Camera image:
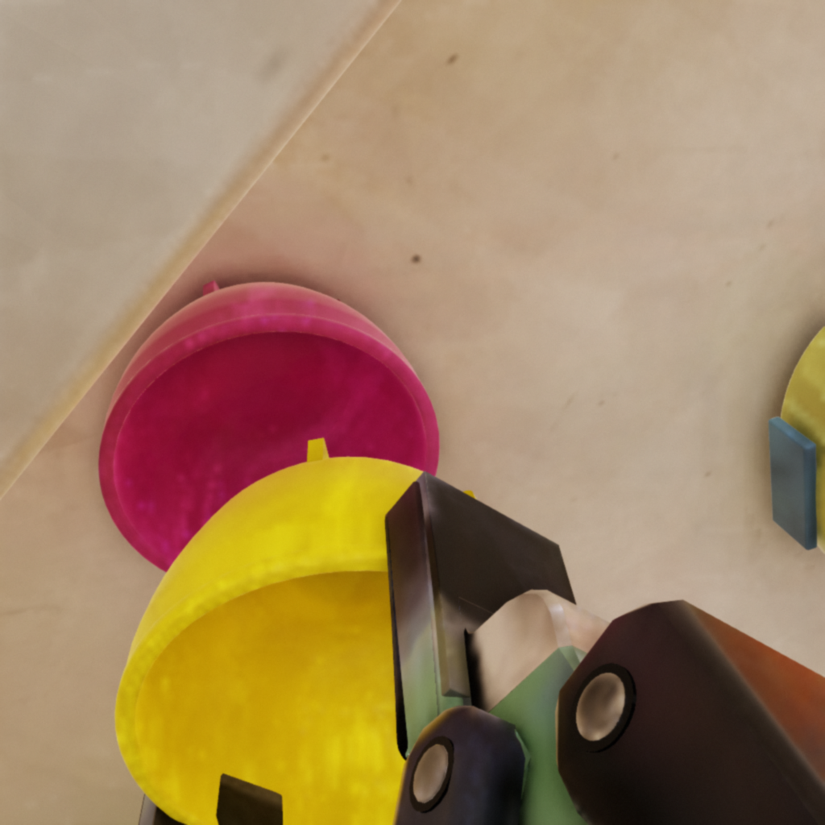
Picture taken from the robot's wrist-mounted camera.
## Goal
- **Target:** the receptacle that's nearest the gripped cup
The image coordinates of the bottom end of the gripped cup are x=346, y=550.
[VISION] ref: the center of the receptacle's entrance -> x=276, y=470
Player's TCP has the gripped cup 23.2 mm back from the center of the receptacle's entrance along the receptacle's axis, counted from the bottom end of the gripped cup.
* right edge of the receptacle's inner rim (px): x=428, y=439
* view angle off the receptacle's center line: 36°
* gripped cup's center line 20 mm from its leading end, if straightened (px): x=368, y=644
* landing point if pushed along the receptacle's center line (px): x=325, y=464

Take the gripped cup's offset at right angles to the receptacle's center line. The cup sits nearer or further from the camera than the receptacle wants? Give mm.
Further, 0.9 mm.

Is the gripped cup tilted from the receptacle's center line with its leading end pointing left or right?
right

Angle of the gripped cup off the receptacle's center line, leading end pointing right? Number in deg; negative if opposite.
7
